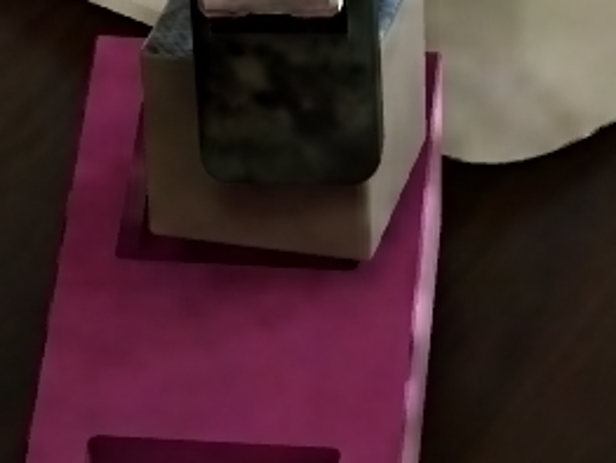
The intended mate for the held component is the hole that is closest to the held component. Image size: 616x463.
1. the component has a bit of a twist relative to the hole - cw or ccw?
cw

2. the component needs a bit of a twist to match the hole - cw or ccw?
ccw

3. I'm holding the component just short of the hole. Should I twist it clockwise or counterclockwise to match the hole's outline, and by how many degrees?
Counterclockwise, 10 degrees.

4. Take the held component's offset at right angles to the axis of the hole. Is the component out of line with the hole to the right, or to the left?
right

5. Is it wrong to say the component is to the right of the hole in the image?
No

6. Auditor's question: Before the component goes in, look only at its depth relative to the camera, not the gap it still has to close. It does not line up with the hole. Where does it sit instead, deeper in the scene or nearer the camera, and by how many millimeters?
Nearer the camera, 4.1 mm

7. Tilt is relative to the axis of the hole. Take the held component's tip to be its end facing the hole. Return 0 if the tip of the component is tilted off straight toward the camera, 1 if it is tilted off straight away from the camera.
0
